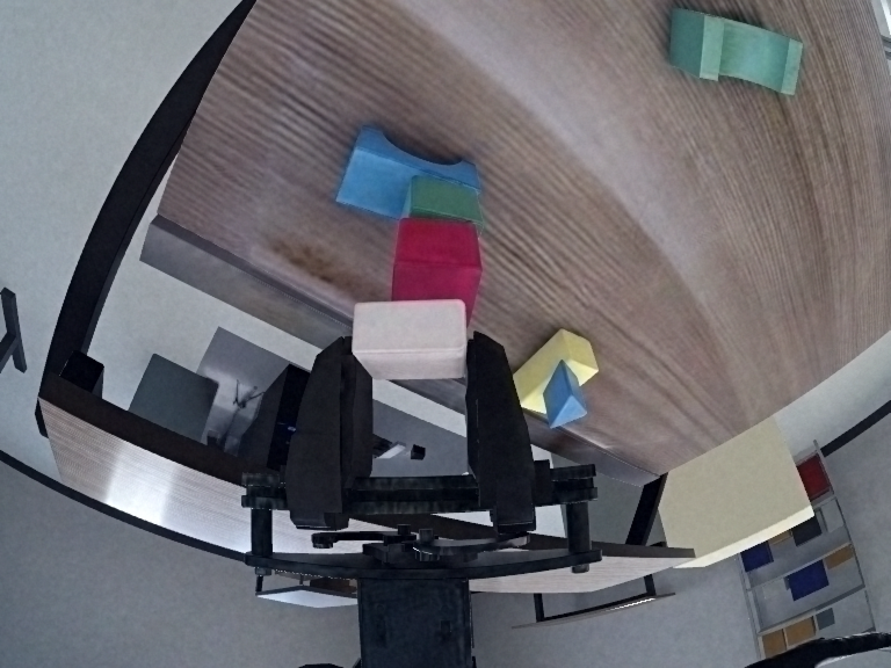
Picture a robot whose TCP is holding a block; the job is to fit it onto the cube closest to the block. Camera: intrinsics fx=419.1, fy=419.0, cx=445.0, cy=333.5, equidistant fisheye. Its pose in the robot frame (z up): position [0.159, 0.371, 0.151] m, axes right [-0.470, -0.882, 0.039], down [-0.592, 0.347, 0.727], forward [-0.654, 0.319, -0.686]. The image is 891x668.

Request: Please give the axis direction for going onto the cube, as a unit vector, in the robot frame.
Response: [0.00, 0.00, -1.00]
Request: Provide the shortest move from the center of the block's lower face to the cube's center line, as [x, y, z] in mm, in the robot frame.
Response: [-10.5, -1.5, 0.0]
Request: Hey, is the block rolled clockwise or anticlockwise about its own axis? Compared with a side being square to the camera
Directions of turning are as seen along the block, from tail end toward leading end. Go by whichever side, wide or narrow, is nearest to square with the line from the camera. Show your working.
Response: Across its leading end, its midline runs from [364, 320] to [464, 317]
Square to the camera, that would run from [363, 318] to [464, 319]
So it's rolled about 6° anticlockwise
=> anticlockwise
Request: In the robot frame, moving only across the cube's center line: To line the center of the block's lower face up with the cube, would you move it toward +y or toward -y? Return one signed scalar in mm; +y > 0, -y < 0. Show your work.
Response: Move to the right ≈ 6.5 mm, along [-0.50, -0.87, 0.00]
Move further from the camera ≈ 8.4 mm, along [-0.87, 0.50, 0.00]
y: 6.5 × -0.87 + 8.4 × 0.5 = -1.5 mm
=> -1.5
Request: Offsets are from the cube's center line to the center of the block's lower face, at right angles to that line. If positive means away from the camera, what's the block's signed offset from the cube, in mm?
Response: -8.4 mm
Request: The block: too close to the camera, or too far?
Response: Too close
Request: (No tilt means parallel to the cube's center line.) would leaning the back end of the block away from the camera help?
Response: no
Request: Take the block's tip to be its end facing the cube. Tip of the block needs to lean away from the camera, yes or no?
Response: Yes
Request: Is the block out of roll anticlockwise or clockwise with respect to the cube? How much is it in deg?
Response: anticlockwise, 10°
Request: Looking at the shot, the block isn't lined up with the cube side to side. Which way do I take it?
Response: Right
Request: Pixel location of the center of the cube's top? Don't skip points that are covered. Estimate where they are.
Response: [433, 300]
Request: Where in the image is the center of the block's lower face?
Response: [413, 319]
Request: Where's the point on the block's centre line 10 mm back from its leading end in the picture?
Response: [413, 350]
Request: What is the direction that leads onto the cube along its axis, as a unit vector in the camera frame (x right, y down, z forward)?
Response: [-0.04, -0.73, 0.69]
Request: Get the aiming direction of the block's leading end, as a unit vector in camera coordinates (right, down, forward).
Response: [-0.02, -0.94, 0.34]
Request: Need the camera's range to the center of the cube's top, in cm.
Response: 14.6 cm
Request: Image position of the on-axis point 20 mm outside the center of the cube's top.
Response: [435, 342]
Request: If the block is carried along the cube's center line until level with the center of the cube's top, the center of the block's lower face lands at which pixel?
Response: [414, 281]
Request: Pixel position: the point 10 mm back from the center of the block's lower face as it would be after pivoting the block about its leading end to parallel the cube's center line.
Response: [413, 343]
